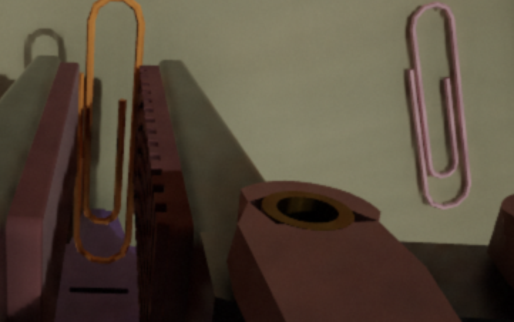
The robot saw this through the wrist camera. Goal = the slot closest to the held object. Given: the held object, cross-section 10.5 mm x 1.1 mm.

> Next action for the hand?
Roll the held object 6° anticlockwise, as seen from its back end. Then guide it straight in.
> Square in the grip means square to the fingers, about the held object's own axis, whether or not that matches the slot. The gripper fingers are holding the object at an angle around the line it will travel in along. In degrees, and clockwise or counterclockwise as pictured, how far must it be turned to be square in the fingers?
5 degrees, counterclockwise
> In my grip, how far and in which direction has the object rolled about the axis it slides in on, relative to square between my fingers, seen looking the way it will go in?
5° clockwise
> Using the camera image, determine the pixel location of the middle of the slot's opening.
(98, 290)
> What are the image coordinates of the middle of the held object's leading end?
(100, 263)
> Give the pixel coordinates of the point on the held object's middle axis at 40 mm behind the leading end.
(110, 40)
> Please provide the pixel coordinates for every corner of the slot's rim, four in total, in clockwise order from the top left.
(68, 287), (129, 288), (129, 294), (67, 292)
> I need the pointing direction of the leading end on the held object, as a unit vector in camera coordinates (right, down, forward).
[-0.03, 0.91, 0.41]
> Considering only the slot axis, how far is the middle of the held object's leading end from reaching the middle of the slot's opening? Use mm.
5.6 mm
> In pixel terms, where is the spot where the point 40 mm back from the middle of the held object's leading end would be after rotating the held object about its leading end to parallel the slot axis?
(107, 39)
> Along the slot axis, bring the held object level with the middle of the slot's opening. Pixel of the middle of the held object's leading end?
(100, 290)
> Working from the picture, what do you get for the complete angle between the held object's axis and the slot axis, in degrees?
2°
